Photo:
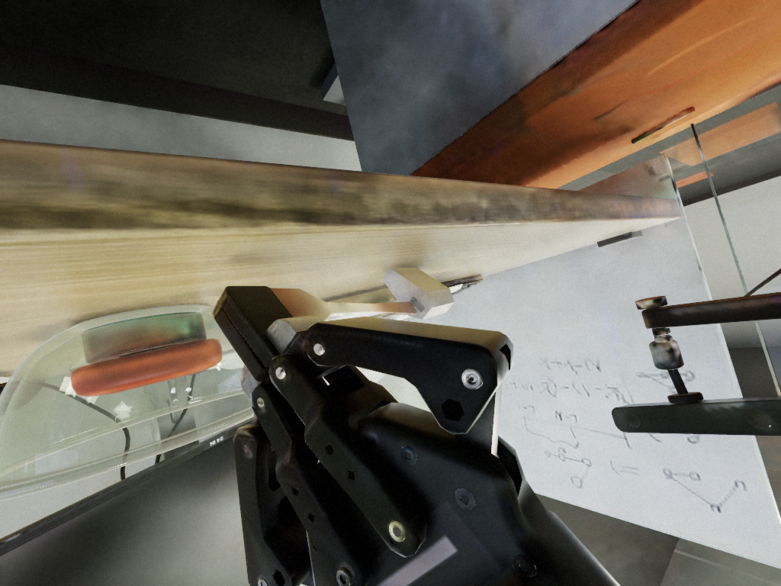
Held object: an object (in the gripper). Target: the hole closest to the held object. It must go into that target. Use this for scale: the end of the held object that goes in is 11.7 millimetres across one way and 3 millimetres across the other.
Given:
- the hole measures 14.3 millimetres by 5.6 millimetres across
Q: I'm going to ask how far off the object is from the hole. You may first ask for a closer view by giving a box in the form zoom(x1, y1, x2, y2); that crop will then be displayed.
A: zoom(360, 250, 460, 350)
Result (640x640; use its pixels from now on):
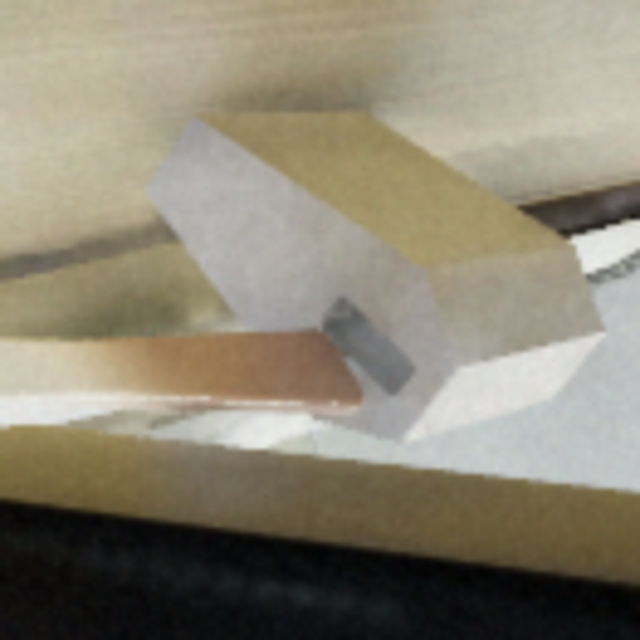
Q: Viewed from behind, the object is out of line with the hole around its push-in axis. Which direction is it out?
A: Clockwise
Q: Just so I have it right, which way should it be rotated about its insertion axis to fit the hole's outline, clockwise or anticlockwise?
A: Anticlockwise
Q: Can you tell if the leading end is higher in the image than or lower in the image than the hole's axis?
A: lower
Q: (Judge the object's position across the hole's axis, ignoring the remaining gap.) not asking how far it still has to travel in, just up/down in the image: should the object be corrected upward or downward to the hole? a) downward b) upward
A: b
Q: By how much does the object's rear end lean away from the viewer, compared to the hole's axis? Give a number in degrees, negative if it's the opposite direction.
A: -4
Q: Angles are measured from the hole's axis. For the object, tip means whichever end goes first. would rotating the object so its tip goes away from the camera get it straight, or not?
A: no
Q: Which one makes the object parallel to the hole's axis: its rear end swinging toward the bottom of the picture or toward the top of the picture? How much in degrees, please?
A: down, 5 deg
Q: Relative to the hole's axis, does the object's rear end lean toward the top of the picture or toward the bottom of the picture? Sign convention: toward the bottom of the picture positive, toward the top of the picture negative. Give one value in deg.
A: -5
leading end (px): (341, 371)
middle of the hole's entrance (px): (367, 345)
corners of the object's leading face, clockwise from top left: (311, 342), (329, 329), (372, 401), (354, 414)
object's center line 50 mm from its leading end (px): (130, 373)
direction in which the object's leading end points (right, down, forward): [0.50, 0.04, 0.86]
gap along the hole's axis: 4.3 mm
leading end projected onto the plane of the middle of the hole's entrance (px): (358, 367)
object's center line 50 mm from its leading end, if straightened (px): (111, 423)
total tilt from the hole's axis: 7 deg
